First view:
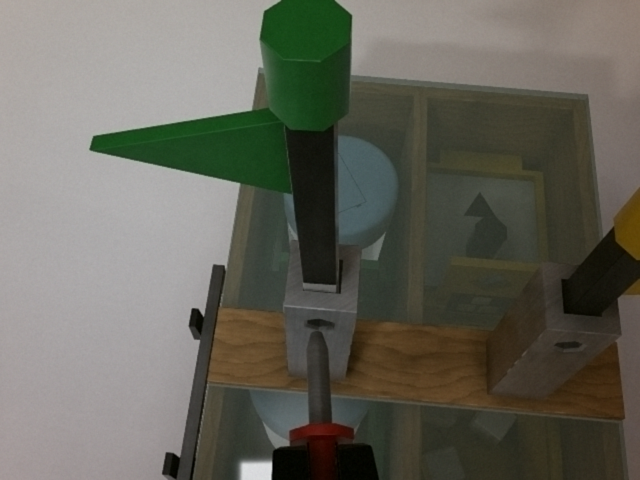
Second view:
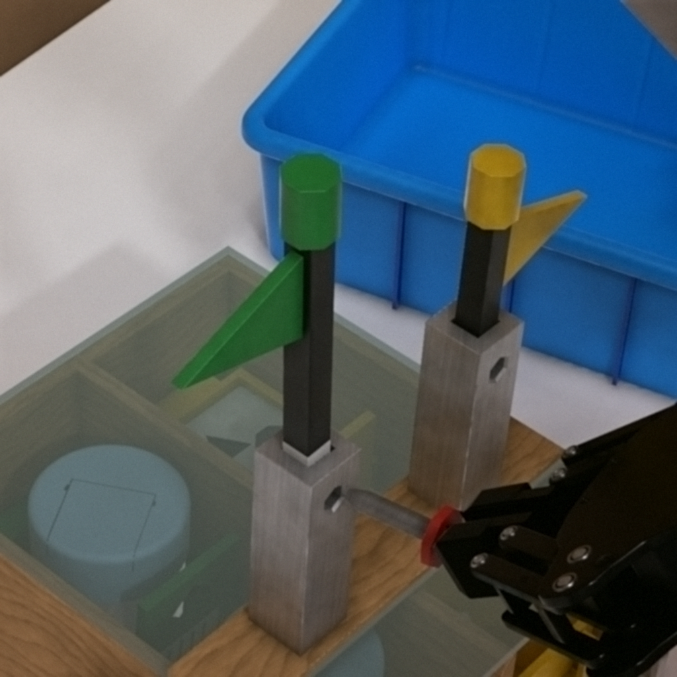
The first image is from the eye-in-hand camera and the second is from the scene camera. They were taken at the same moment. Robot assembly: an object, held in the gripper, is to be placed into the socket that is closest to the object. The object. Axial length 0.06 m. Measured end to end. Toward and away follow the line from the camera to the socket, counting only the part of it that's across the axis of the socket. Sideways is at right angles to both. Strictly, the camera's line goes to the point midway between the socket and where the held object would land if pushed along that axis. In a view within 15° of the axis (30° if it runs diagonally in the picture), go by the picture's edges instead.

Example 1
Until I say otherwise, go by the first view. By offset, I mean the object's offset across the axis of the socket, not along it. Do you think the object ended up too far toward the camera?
Yes

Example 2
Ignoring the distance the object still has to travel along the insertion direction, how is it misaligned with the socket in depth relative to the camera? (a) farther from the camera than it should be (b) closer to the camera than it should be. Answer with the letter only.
b

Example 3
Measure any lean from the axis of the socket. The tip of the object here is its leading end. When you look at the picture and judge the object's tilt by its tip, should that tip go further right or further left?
The tip should go further right.

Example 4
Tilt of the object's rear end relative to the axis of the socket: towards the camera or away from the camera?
Towards

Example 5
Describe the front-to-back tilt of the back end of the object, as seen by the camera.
Leaning toward the camera
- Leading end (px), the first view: (316, 333)
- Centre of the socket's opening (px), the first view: (319, 324)
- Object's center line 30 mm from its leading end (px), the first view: (321, 444)
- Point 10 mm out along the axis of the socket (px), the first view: (316, 358)
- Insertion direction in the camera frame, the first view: [0.09, -0.89, 0.45]
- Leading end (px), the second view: (347, 493)
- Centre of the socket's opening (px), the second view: (334, 499)
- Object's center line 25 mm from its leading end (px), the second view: (430, 531)
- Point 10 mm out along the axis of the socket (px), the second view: (363, 518)
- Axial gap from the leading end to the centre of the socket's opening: 4.7 mm
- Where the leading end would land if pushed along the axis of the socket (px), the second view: (334, 484)
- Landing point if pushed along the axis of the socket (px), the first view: (317, 316)
